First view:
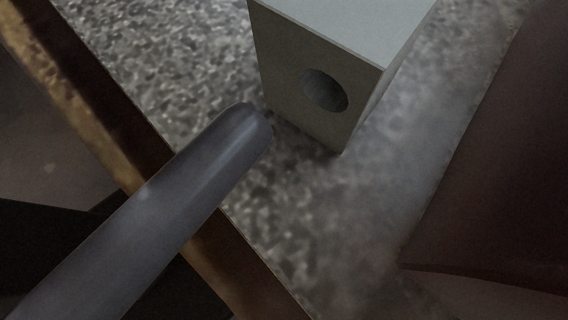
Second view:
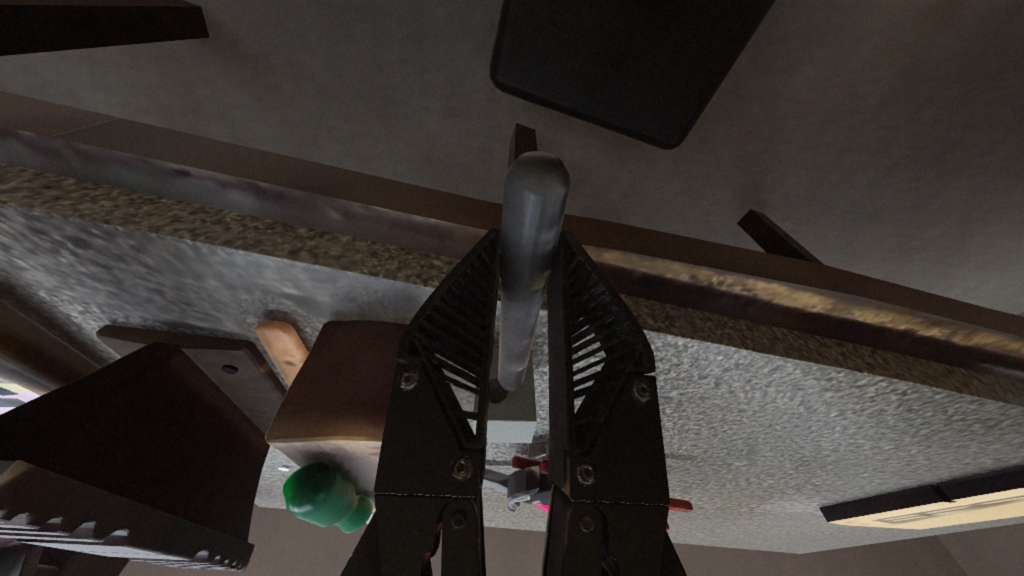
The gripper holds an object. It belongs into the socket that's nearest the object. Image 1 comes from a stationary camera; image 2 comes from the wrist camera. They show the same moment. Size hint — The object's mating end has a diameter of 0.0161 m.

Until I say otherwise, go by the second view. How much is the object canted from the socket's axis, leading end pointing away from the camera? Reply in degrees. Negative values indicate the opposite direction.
7.9
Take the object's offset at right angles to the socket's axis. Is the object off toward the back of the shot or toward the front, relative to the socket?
Toward the front
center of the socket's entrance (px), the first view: [322, 92]
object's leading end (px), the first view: [254, 121]
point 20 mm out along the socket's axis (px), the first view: [284, 140]
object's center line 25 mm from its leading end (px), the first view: [189, 188]
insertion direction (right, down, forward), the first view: [0.59, -0.77, 0.24]
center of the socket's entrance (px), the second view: [495, 390]
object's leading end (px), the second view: [510, 379]
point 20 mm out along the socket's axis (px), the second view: [495, 374]
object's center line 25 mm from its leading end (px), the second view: [512, 362]
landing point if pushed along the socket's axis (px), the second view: [508, 396]
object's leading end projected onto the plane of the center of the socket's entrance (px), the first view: [298, 68]
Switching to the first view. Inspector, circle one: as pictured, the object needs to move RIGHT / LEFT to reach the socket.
Right
